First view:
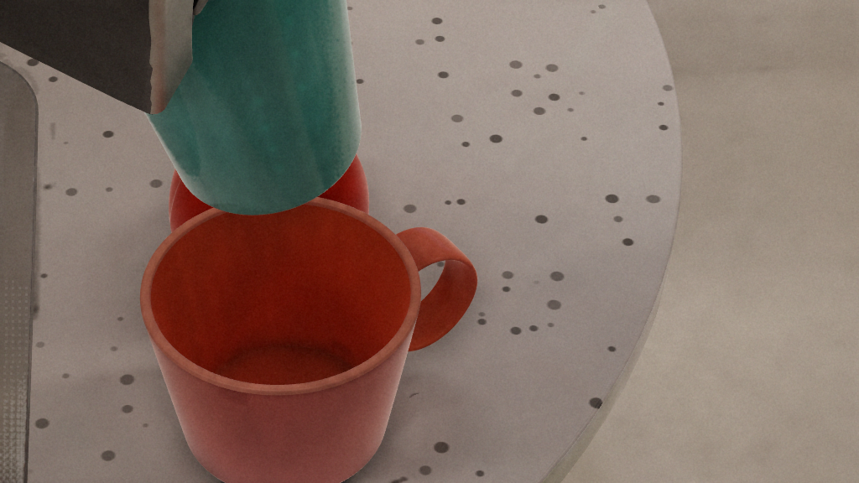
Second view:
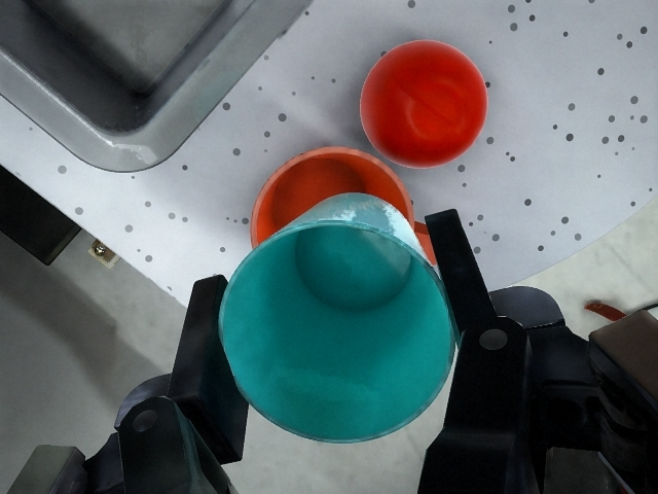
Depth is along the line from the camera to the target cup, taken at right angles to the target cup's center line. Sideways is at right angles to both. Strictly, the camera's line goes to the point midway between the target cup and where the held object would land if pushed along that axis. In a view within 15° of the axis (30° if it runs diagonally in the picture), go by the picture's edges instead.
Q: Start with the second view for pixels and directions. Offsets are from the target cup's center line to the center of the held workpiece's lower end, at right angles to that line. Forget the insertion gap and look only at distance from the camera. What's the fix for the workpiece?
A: Move it away from the camera.
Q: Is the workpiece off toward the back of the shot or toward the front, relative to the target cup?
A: Toward the front
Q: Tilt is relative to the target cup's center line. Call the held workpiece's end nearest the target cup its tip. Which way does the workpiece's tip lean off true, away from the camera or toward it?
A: Away
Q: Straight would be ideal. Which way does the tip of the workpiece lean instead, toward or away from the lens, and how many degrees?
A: Away from the lens, 8°
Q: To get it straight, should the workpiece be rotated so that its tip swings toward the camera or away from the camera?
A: Toward the camera
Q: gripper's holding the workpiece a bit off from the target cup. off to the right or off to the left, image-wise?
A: to the right
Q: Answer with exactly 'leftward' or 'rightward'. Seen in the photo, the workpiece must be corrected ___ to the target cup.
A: leftward
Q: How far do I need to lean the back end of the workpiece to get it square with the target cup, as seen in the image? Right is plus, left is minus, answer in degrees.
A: 11°
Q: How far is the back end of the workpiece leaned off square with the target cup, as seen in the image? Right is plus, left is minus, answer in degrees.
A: -11°
